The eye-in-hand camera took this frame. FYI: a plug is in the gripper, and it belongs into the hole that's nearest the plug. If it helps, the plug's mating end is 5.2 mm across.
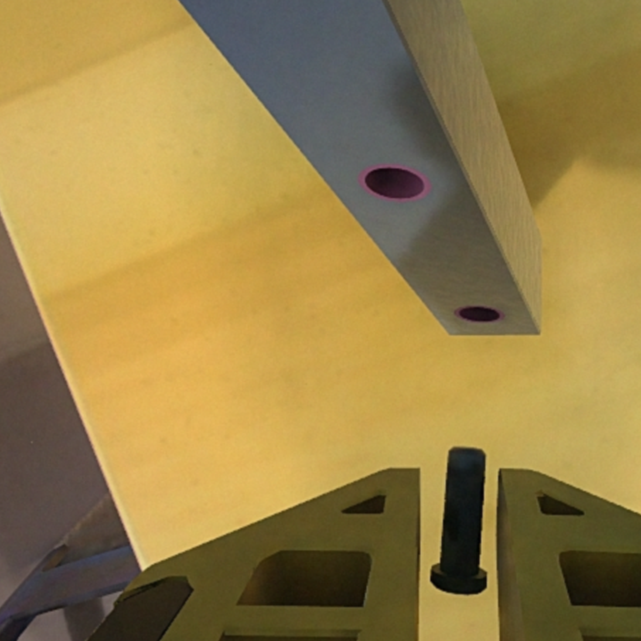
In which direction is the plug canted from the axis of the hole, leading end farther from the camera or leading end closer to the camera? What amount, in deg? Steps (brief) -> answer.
If it were straight, the plug would be seen about 81° from end-on
It's seen about 95° from end-on
Its back end leans 95 - 81 = 14° farther from the camera, so its leading end points closer to the camera
=> 14 degrees closer
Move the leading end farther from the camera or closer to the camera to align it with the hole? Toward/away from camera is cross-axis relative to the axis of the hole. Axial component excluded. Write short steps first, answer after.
Leading end at [467, 447], hole at [479, 314]
Gap along the axis ≈ 20.5 mm
Pushed straight in, it lands at [476, 304]
Its miss has a component of 10.1 px closer to the camera
Scale that way ≈ 2.31 px/mm
Offset = 10.1 / 2.31 = 4.4 mm
=> Farther
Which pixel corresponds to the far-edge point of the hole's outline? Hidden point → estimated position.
[478, 321]
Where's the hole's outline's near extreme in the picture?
[479, 307]
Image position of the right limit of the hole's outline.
[500, 316]
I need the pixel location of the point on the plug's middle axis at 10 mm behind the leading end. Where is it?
[462, 529]
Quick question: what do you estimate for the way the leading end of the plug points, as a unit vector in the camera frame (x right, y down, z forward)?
[0.09, -0.96, 0.26]
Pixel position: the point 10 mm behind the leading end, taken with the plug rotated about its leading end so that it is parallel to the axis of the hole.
[462, 530]
